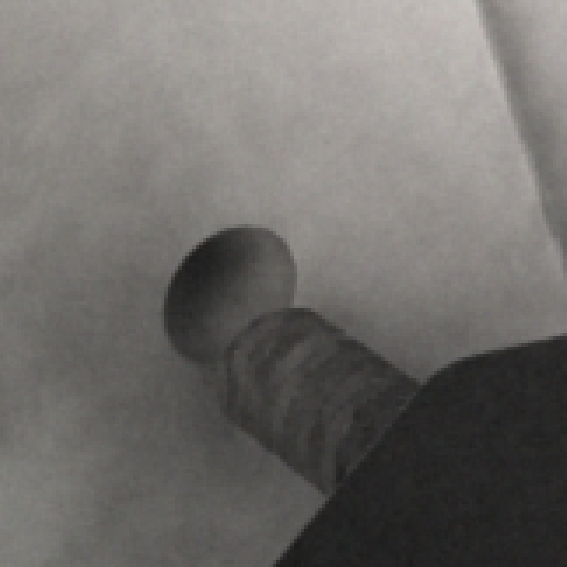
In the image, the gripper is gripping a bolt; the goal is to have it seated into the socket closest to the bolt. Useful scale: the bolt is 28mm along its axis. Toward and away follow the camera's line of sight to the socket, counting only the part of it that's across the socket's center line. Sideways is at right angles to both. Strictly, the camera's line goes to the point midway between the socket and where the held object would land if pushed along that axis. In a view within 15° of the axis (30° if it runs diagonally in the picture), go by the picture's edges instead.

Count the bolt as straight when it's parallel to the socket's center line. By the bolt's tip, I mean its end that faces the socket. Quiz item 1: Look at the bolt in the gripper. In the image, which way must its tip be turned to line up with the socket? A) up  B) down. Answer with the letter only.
A

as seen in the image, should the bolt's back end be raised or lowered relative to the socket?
it should be lowered.

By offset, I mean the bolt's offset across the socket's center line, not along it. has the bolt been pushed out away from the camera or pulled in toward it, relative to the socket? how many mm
pushed out away from the camera, 3.3 mm

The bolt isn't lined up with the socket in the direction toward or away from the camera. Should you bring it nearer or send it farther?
Nearer

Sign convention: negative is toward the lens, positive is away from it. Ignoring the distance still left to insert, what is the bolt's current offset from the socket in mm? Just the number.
3.3

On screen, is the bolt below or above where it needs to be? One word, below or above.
below
